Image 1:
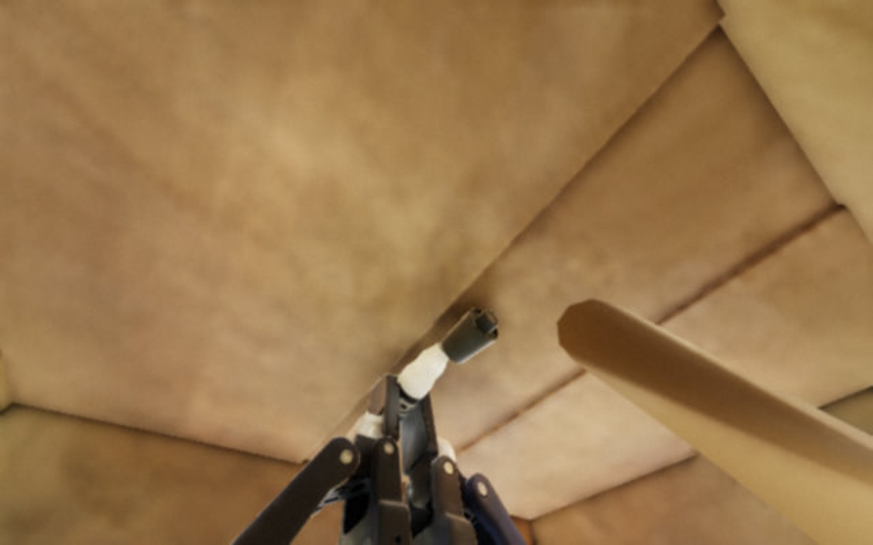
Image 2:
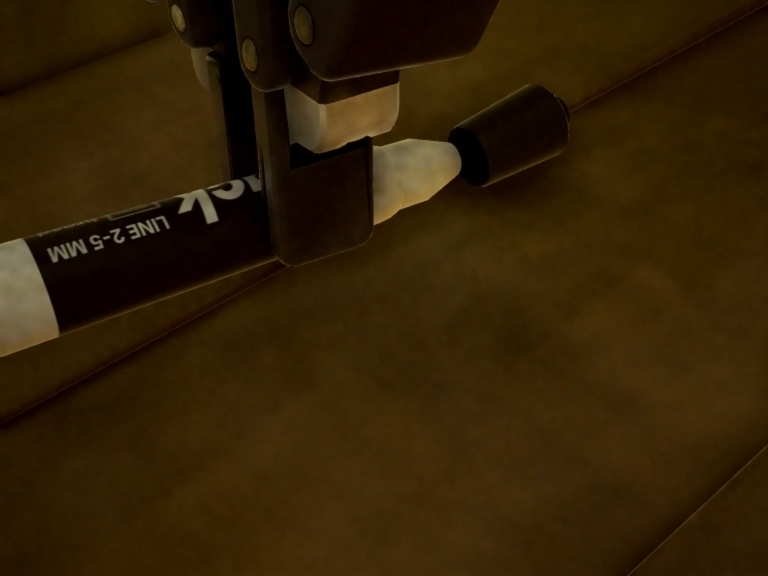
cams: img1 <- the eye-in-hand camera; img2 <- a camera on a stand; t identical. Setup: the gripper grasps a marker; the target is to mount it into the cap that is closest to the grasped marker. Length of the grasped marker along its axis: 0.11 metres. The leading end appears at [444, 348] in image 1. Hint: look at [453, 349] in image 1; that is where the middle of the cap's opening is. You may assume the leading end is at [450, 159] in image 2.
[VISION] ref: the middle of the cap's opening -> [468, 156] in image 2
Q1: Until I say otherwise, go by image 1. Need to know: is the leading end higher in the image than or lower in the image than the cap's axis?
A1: higher
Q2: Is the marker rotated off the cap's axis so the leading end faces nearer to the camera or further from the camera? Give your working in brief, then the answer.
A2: Leading end at [444, 348]
30 mm back along its center line: [411, 386]
If it were straight, that would be at [410, 377]
The difference has a component of 4.8 px nearer to the camera
At about 1.33 px/mm, that's 4.8 / 1.33 = 3.6 mm
Its rear end leans asin(3.6 / 30) = 7° that way, so its leading end points further from the camera
So: further
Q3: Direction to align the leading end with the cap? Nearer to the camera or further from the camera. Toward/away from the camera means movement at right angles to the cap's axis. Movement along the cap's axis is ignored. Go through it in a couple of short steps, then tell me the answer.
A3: Image 1: leading end at [444, 348], cap at [453, 349]
Image 2: leading end at [450, 159], cap at [468, 156]
Let g be the gap along the axis, d the offset away from image 1's camera, and s the offset downward in image 1
s ≈ -3.4 mm
In image 1 it looks 3.2 mm out along the axis: 0.83 g - 0.56 d - 0.01 s = 3.2
In image 2 it looks -1.4 mm across the axis (down is positive): 1.0 d - 0.07 s = -1.4
Solving: g = 2.7 mm, d = -1.6 mm
So: further
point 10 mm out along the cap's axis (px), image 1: [441, 360]
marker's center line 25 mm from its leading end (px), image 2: [360, 187]
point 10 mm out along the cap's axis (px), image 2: [434, 174]
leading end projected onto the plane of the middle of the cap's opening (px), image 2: [459, 154]
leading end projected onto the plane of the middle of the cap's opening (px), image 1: [447, 345]
